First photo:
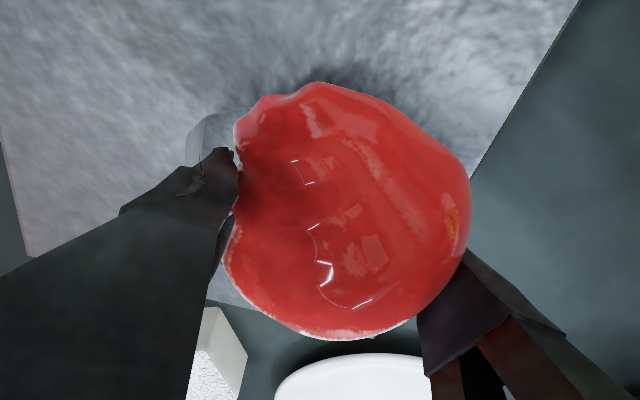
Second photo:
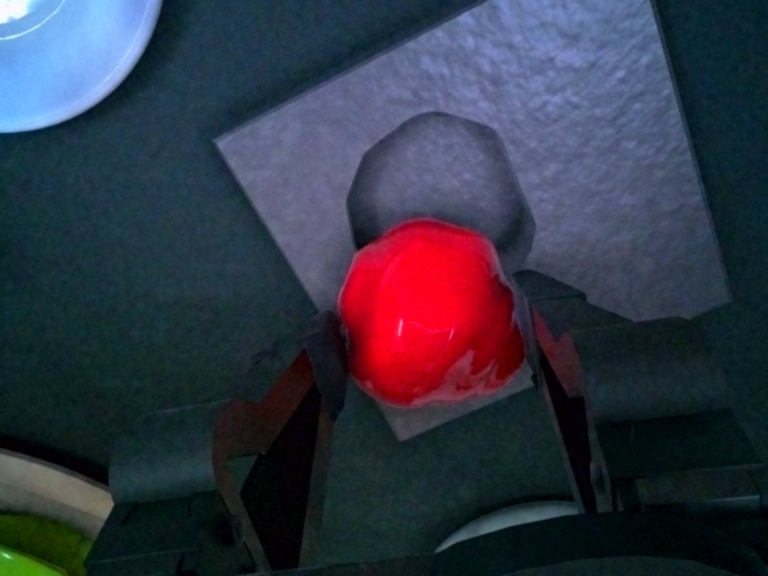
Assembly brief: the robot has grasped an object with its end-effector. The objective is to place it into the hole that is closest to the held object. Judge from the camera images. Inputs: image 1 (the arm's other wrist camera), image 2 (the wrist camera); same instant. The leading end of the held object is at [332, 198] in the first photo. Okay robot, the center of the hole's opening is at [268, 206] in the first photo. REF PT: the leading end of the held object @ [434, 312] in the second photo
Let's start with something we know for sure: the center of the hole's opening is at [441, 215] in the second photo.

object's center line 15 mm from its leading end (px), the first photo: [334, 254]
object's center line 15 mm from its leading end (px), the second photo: [433, 341]
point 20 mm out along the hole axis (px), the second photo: [453, 244]
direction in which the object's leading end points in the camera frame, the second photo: [0.07, -0.46, 0.89]
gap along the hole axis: 13.9 mm
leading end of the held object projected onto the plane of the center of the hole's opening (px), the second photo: [427, 289]
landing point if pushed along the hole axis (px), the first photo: [336, 161]
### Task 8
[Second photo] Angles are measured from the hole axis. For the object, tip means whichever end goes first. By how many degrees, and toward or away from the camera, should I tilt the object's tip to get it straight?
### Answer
3 degrees, toward the camera.
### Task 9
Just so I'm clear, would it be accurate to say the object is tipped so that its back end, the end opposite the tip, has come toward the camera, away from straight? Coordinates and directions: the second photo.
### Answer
Yes
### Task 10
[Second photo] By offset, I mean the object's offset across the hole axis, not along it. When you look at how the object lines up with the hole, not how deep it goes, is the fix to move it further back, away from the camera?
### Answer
No
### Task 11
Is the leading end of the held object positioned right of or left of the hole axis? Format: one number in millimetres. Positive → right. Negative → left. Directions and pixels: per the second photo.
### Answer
-10.2
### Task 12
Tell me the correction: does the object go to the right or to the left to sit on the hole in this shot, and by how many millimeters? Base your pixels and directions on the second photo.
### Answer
To the right, 10.2 millimeters
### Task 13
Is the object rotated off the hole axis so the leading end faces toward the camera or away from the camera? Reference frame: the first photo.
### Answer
toward
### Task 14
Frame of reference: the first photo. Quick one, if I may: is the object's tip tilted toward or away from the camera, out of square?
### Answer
Toward
